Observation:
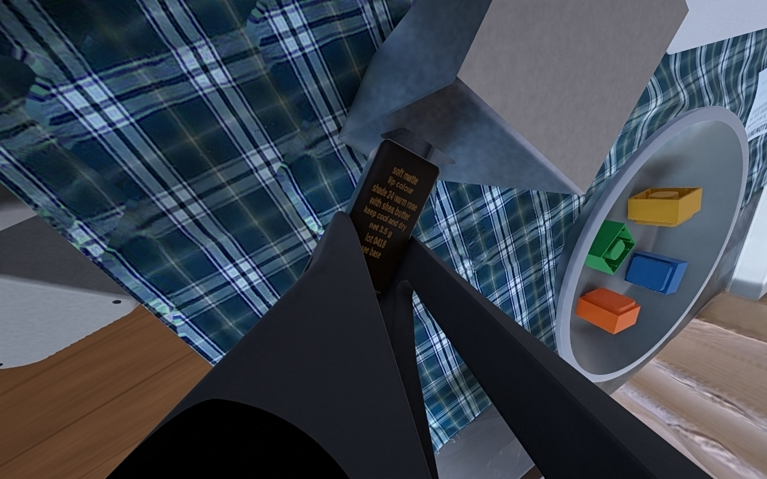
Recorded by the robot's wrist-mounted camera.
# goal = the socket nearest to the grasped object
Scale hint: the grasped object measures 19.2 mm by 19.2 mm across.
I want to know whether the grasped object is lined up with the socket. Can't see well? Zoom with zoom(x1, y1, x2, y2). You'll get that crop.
zoom(350, 90, 550, 290)
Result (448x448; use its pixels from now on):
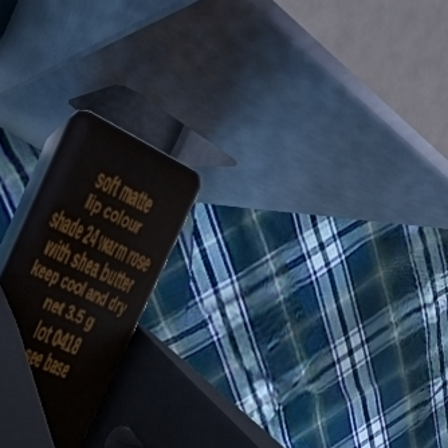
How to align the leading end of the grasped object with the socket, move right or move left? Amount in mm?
1.9 mm right
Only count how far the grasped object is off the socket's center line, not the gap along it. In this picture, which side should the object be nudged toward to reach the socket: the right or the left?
It should be nudged toward the right.
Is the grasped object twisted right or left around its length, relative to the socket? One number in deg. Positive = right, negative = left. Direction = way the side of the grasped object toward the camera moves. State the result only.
-10.2
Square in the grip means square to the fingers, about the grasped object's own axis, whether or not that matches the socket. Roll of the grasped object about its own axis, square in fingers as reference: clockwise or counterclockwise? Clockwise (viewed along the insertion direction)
Counterclockwise
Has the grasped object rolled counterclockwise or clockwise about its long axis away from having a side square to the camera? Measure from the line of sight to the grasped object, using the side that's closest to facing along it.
Clockwise
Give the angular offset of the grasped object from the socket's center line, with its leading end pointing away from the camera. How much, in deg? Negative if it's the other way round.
1.4
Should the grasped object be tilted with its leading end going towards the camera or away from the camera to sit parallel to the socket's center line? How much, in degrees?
1.4 deg towards
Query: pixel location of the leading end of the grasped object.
(124, 149)
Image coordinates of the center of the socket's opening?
(148, 131)
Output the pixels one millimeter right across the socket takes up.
7.2
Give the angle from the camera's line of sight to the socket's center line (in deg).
74.5
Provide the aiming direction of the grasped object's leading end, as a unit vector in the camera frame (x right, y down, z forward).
[0.42, -0.91, -0.09]
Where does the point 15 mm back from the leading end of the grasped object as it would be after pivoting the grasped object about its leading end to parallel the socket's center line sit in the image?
(78, 249)
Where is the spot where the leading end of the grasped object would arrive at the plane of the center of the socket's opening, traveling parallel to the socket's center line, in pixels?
(136, 124)
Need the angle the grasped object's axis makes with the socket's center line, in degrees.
1.5
